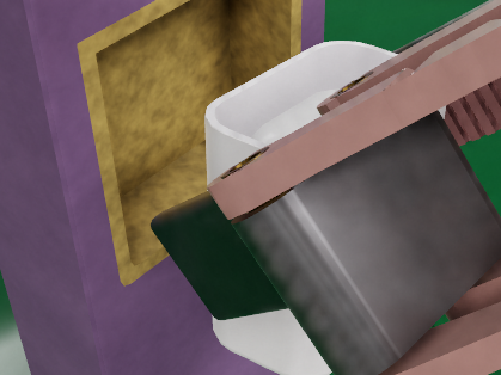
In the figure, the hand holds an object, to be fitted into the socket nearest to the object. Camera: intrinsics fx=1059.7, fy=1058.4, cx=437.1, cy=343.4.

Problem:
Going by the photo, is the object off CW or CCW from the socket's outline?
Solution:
It's off 9° CW.
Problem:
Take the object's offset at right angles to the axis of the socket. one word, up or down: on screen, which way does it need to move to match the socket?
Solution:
up
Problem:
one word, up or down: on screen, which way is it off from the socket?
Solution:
down
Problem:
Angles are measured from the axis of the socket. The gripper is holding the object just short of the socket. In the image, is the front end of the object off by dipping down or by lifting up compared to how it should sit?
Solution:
down
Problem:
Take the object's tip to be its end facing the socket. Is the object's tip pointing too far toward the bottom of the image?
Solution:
Yes
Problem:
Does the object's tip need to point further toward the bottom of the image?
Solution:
No
